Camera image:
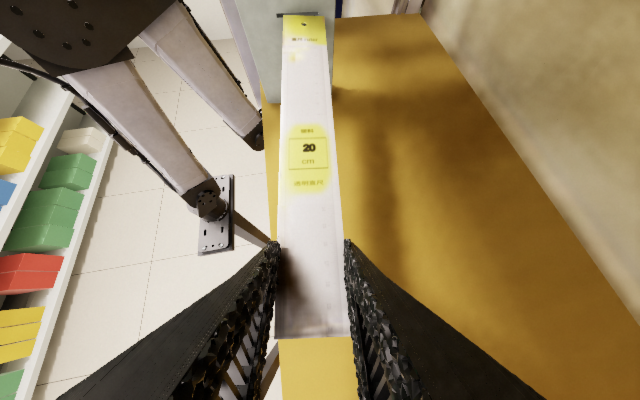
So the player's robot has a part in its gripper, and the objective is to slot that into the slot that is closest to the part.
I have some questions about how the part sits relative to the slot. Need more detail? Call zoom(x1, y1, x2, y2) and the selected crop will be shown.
zoom(230, 0, 370, 140)
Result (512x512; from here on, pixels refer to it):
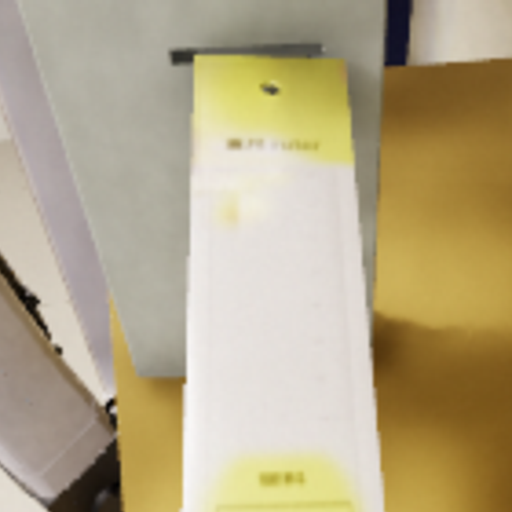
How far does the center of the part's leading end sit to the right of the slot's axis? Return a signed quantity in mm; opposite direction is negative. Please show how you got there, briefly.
Leading end at (270, 59), slot at (246, 53)
Gap along the axis ≈ 2.7 mm
Pushed straight in, it lands at (270, 53)
Its miss has a component of 23.7 px to the right
Scale that way ≈ 4.02 px/mm
Offset = 23.7 / 4.02 = 5.9 mm
Final answer: +5.9
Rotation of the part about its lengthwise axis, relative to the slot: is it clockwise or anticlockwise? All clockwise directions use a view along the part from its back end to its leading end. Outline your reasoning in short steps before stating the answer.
Across its leading end, its midline runs from (194, 57) to (344, 61)
Matched to the slot, that would run from (195, 63) to (345, 55)
So it's rolled about 3° clockwise
Final answer: Clockwise
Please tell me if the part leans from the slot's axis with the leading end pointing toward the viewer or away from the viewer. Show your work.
If it were straight, the part would be seen about 22° from end-on
It's seen about 26° from end-on
Its back end leans 26 - 22 = 4° away from the viewer, so its leading end points toward the viewer
Final answer: Toward
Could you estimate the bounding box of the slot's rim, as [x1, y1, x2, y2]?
[168, 42, 322, 64]
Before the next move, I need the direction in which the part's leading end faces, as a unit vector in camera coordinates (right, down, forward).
[-0.05, -0.94, 0.33]
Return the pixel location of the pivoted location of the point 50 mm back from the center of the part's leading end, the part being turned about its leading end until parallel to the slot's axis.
(273, 179)
